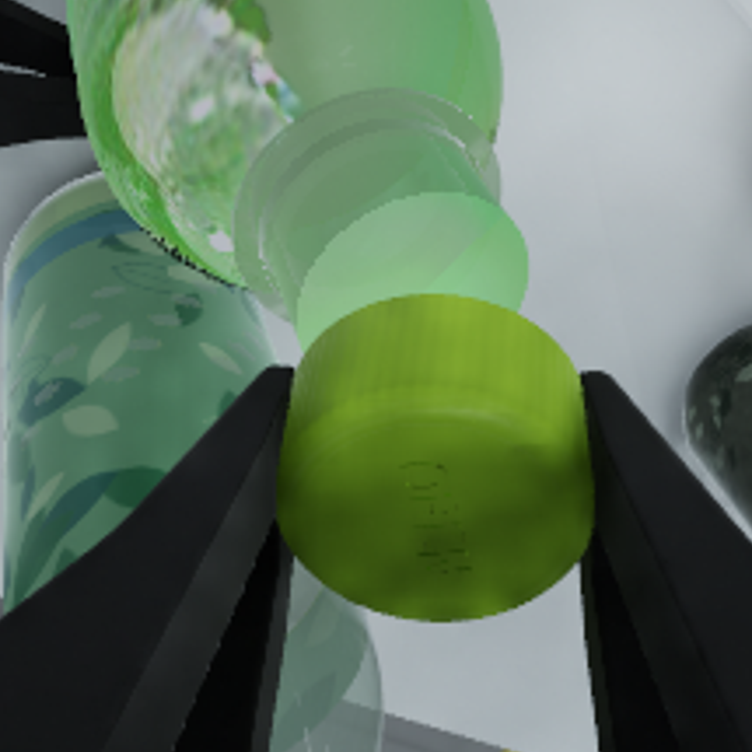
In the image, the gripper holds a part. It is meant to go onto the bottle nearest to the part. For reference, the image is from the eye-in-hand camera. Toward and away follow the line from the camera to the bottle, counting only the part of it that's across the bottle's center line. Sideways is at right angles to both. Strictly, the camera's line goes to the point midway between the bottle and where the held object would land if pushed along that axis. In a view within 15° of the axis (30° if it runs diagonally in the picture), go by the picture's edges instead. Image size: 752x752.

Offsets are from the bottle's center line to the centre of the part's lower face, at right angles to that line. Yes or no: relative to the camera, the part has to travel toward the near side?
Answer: Yes
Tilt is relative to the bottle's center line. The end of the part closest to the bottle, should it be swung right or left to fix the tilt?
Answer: It should be swung left.
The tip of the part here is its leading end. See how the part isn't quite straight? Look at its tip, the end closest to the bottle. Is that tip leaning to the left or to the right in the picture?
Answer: Right
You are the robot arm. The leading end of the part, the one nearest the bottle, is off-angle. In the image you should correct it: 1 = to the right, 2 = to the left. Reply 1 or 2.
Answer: 2
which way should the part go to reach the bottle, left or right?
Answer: right
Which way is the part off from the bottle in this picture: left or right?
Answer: left
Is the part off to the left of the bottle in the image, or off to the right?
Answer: It's off to the left.
